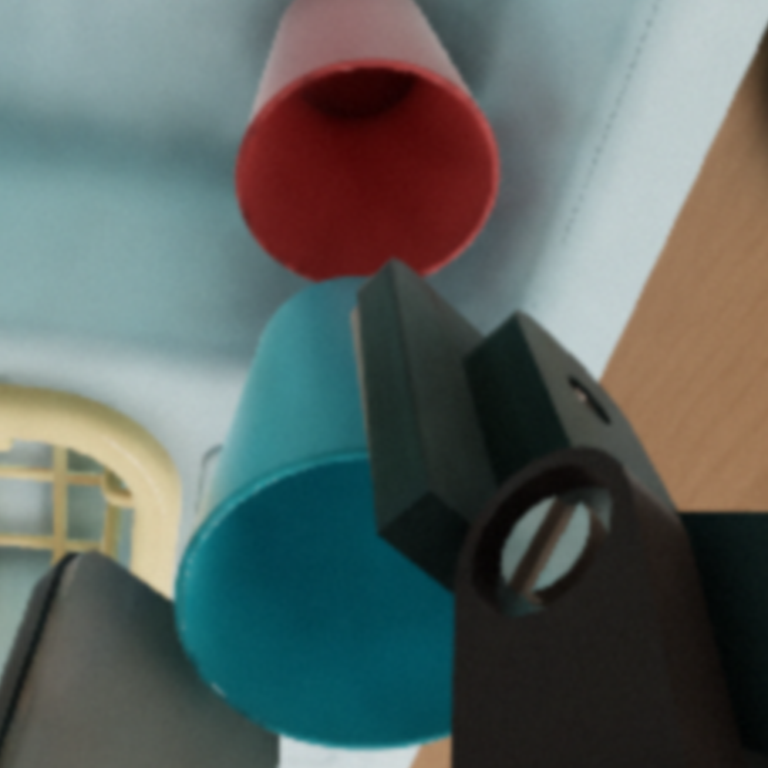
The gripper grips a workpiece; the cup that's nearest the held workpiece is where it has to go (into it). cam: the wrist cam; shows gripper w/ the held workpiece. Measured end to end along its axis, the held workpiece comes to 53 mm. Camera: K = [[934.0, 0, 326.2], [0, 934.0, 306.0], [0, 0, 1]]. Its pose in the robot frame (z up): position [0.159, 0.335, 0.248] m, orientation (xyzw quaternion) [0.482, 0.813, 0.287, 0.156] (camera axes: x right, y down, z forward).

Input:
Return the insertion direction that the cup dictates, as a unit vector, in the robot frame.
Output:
[0.00, 0.00, -1.00]
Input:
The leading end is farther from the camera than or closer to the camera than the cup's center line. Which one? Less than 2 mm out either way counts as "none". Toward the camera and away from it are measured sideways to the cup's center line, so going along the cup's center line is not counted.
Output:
Farther
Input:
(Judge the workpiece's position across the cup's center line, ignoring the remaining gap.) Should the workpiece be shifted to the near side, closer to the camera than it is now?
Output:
Yes
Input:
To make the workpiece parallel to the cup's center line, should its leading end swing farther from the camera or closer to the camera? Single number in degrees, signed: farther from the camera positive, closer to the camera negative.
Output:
-13
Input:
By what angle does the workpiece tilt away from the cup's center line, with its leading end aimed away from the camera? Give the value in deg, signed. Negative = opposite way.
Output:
13
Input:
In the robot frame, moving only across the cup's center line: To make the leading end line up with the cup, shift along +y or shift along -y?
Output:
-y
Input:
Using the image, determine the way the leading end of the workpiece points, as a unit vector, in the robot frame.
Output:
[0.18, 0.12, -0.98]
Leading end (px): [355, 365]
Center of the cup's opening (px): [367, 185]
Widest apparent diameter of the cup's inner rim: 250 px
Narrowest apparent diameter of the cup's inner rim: 214 px
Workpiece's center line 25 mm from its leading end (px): [361, 458]
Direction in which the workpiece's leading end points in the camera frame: [0.00, -0.43, 0.90]
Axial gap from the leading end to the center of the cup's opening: 18.2 mm
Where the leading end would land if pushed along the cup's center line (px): [350, 295]
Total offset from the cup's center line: 21.8 mm
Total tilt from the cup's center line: 13 degrees
